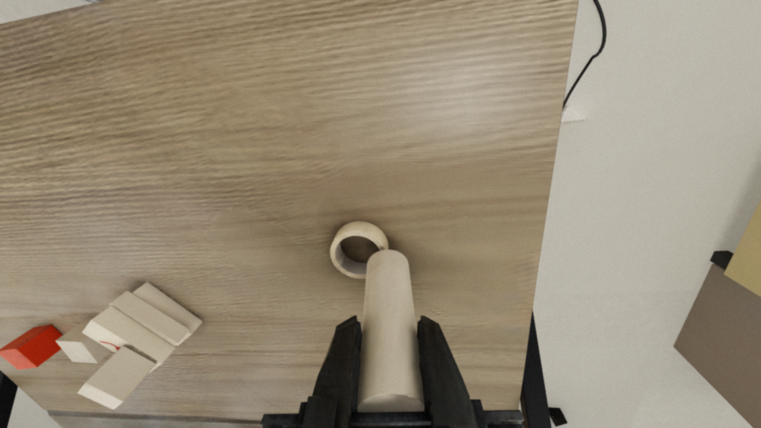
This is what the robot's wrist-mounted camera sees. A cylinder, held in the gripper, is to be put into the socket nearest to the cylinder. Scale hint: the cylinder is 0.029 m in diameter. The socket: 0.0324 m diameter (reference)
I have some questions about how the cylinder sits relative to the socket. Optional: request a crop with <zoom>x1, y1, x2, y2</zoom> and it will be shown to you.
<zoom>240, 158, 510, 428</zoom>
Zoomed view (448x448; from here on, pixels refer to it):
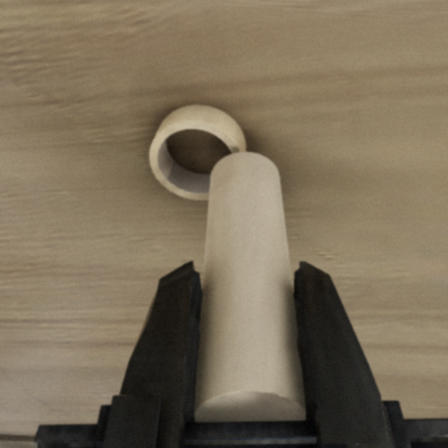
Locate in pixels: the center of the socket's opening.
[195, 162]
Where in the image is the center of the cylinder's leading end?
[245, 178]
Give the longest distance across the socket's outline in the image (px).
77
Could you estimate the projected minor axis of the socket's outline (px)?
63
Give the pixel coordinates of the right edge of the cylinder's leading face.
[278, 183]
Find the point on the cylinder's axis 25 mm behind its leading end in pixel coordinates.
[246, 223]
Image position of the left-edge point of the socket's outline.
[157, 153]
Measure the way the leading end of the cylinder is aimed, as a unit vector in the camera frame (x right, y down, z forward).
[0.01, -0.51, 0.86]
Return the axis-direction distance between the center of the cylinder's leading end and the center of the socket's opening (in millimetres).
3
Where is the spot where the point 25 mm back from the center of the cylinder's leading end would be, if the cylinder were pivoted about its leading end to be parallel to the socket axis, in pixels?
[239, 219]
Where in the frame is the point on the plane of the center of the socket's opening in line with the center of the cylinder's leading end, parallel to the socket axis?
[245, 175]
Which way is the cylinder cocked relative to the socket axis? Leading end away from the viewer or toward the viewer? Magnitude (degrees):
3° toward
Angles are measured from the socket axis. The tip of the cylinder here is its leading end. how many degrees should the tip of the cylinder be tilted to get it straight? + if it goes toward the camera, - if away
-3°
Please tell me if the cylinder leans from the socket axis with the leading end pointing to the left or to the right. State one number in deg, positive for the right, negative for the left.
-7
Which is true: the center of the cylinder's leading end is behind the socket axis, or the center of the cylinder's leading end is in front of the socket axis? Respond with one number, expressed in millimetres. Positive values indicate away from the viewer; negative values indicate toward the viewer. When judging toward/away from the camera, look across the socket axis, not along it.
1
